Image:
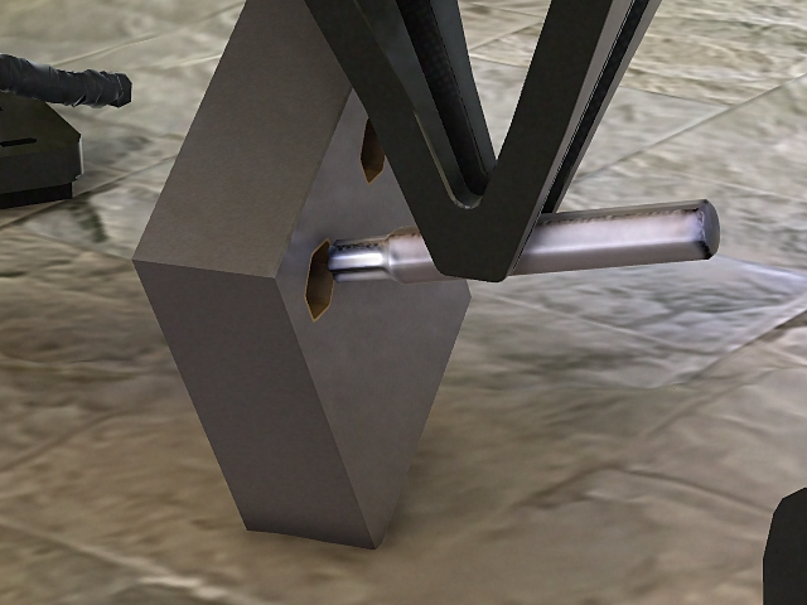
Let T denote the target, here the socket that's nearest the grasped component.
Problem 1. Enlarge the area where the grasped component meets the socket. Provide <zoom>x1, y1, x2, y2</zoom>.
<zoom>220, 170, 420, 370</zoom>
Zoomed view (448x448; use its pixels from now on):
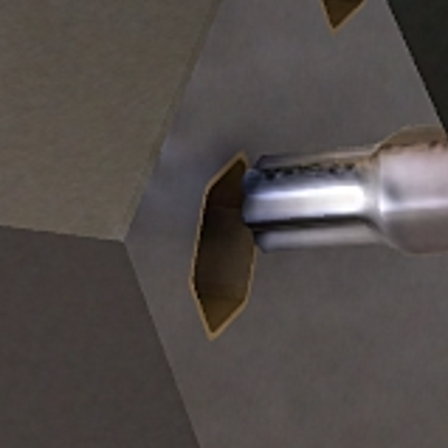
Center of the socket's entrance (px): [226, 245]
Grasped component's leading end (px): [257, 204]
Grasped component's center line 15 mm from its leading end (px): [420, 190]
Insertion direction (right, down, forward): [-0.93, -0.12, 0.33]
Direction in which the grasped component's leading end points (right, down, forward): [-0.91, 0.07, 0.41]
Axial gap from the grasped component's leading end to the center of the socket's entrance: 1.0 mm
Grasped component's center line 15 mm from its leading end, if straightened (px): [424, 226]
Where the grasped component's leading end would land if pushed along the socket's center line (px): [245, 203]

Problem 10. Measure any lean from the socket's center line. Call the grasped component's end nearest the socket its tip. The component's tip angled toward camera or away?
away

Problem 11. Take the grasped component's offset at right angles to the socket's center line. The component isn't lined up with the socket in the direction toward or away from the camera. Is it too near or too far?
Too far

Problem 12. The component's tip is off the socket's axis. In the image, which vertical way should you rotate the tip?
Up

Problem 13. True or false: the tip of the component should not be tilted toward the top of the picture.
False
